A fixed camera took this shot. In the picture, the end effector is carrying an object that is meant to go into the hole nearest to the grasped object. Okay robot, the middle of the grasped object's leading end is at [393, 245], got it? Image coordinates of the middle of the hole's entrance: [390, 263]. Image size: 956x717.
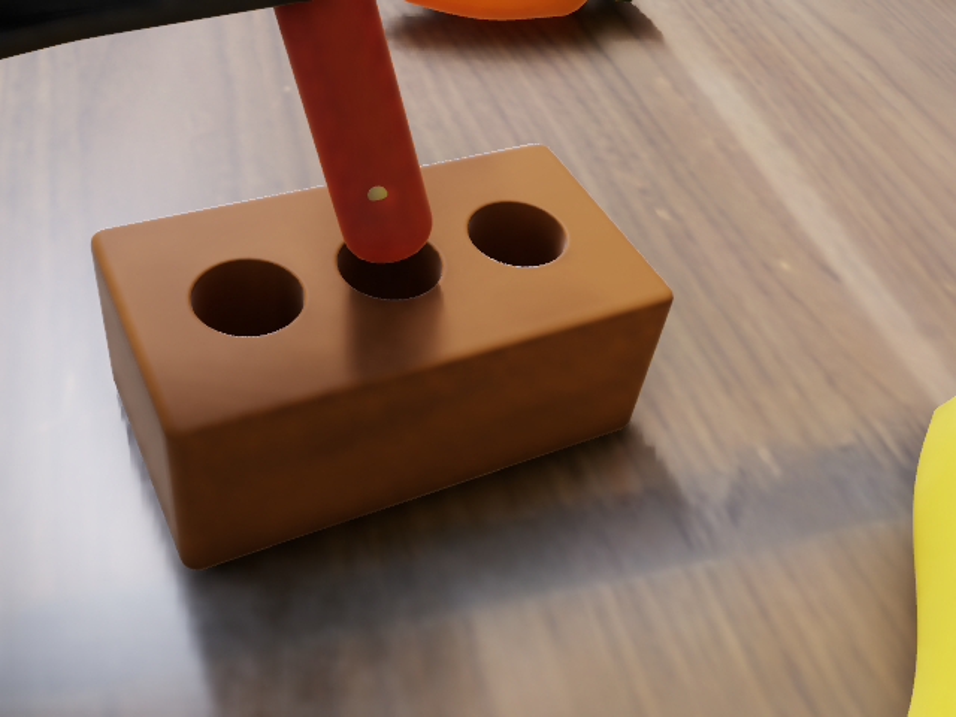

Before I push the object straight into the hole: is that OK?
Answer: No. Swing the object's top 15 degrees right and 6 degrees away from the camera, pivoting on its leading end. Then push it straight in.
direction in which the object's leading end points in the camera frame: [0.13, 0.61, 0.78]
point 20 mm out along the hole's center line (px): [397, 178]
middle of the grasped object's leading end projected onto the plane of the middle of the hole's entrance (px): [391, 264]
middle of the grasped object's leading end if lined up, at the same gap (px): [391, 244]
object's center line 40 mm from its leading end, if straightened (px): [409, 54]
